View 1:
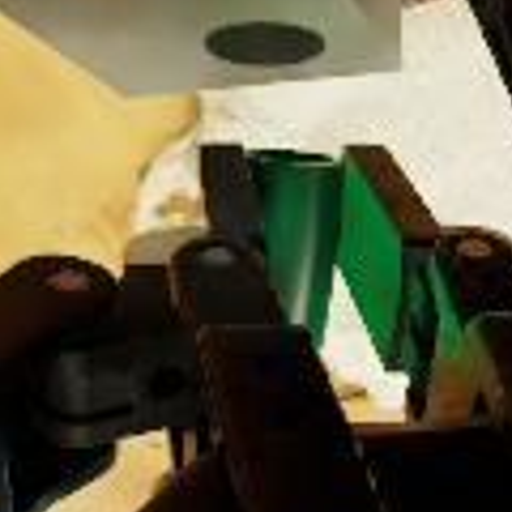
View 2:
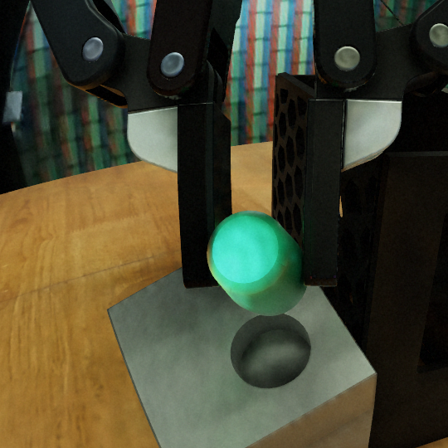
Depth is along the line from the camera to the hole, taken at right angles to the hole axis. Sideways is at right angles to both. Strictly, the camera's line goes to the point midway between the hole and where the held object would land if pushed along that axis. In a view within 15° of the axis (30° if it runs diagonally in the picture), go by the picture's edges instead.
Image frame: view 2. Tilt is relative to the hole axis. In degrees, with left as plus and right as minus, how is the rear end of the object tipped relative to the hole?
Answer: +8°

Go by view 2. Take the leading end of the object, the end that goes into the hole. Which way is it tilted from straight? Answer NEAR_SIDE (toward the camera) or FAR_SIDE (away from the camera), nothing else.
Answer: FAR_SIDE

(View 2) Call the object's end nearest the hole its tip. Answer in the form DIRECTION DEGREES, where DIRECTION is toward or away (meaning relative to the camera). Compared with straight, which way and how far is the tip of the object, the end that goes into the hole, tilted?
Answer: away 22

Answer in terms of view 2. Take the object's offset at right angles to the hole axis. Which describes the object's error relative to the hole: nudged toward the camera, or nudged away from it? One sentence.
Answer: It's nudged away from the camera.

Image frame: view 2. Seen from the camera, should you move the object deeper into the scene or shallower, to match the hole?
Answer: Shallower

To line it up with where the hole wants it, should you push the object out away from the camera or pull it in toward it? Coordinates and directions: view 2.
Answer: Pull in

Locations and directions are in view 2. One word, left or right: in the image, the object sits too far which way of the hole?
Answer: right
